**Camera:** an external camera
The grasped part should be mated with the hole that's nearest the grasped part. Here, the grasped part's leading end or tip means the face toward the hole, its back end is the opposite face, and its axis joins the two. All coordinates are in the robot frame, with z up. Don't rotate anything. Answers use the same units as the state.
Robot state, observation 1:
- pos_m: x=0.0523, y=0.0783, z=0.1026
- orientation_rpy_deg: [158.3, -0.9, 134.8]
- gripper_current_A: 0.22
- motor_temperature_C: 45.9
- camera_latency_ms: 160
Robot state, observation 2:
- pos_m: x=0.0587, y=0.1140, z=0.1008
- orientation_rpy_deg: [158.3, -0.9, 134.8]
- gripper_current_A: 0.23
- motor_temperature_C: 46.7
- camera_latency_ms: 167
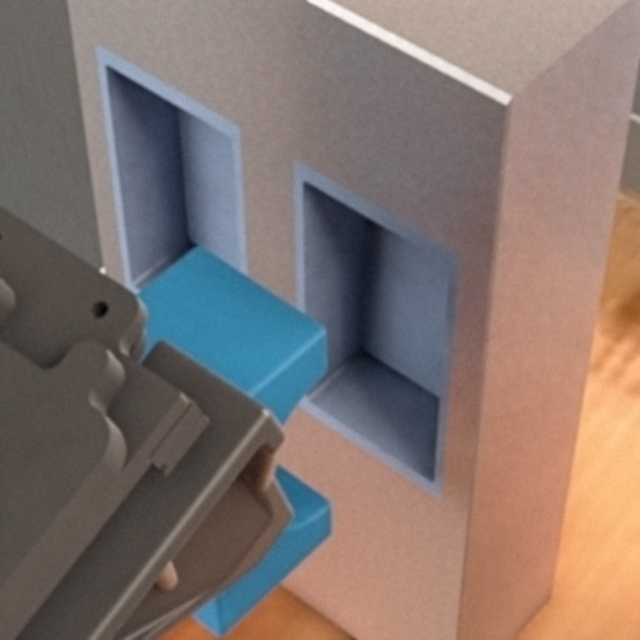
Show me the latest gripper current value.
0.23 A

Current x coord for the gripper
0.0587 m

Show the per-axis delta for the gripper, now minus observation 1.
x=0.0064, y=0.0357, z=-0.0018
